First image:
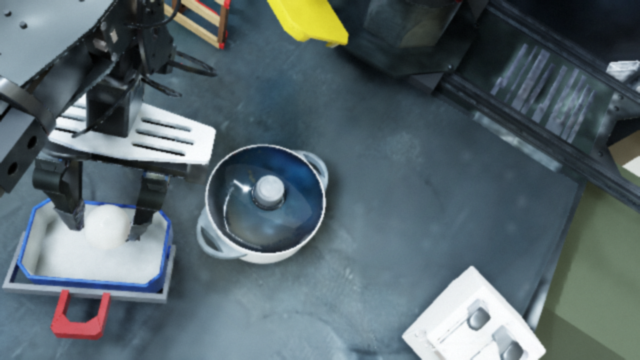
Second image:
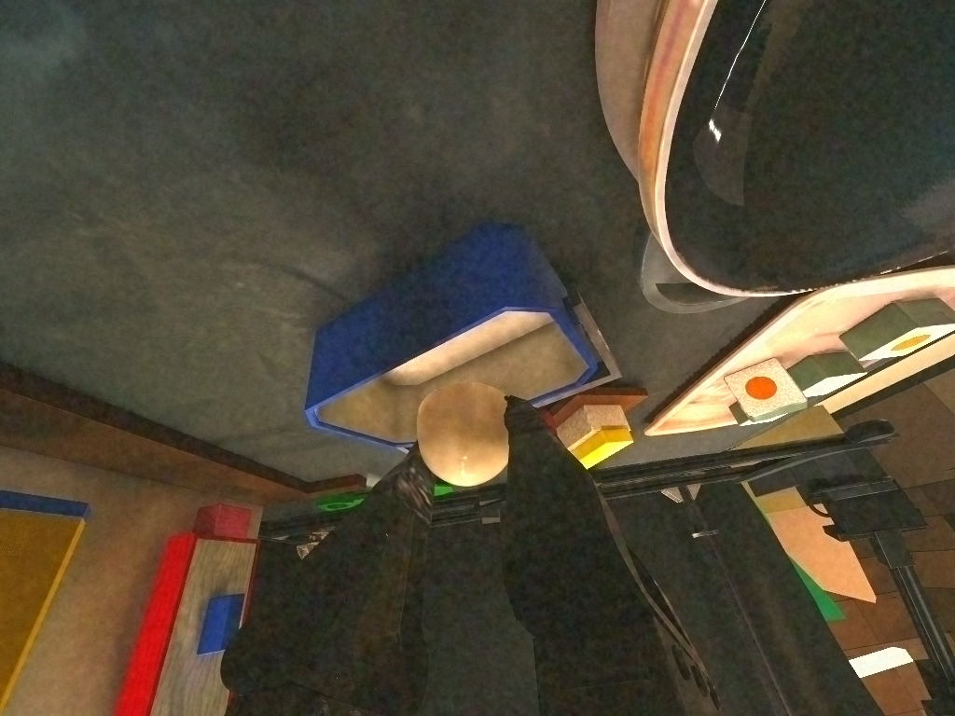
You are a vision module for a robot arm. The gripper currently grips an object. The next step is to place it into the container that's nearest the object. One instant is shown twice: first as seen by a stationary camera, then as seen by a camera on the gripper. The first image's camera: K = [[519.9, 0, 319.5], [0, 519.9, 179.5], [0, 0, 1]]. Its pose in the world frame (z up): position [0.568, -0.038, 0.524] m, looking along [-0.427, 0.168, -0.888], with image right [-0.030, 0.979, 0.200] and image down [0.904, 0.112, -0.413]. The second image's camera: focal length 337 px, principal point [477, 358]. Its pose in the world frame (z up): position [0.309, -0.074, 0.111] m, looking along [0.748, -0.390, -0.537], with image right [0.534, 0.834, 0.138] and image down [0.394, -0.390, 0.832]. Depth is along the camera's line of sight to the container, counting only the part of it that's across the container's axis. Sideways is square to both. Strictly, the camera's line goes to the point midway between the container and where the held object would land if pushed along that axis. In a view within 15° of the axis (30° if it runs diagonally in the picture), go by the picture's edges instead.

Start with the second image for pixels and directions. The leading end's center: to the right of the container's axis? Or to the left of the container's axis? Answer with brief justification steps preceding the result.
Leading end at [466, 414], container at [451, 398]
Gap along the axis ≈ 13.0 mm
Pushed straight in, it lands at [462, 386]
Its miss has a component of 13.0 px to the right
Scale that way ≈ 2.29 px/mm
Offset = 13.0 / 2.29 = 5.7 mm
So: right

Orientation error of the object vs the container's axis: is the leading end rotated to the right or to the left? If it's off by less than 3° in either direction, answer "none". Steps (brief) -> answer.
Leading end at [466, 414]
20 mm back along its center line: [467, 457]
If it were straight, that would be at [472, 463]
The difference has a component of 5.1 px to the left
At about 2.73 px/mm, that's 5.1 / 2.73 = 1.9 mm
Its tail end leans asin(1.9 / 20) = 5° that way, so its leading end points to the right
So: right

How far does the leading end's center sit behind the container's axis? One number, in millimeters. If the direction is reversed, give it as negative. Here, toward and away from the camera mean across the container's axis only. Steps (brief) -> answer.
The second image: leading end at [466, 414], container at [451, 398]
The first image: leading end at [107, 232], container at [97, 241]
Let g be the gap along the axis, d the offset away from the second image's camera, and s the offset to the right in the second image
s ≈ 5.7 mm
In the second image it looks 7.2 mm out along the axis: 0.9 g + 0.44 d - 0.01 s = 7.2
In the first image it looks 11.1 mm across the axis (right is positive): -0.94 d + 0.34 s = 11.1
Solving: g = 12.8 mm, d = -9.7 mm
So: -9.7

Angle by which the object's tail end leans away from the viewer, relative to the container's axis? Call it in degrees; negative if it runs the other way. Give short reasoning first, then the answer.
If it were straight, the object would be seen about 67° from end-on
It's seen about 50° from end-on
Its tail end leans 67 - 50 = 17° toward the viewer, so its leading end points away from the viewer
So: -17
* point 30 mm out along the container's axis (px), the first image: [90, 230]
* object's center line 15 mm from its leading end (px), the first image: [107, 222]
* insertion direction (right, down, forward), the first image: [-0.20, 0.41, 0.89]
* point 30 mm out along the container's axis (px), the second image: [458, 465]
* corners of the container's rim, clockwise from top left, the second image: [296, 419], [536, 296], [598, 378], [407, 450]
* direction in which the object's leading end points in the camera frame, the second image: [-0.04, -0.64, 0.76]
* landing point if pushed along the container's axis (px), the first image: [110, 236]

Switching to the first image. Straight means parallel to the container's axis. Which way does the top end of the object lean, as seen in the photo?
Right
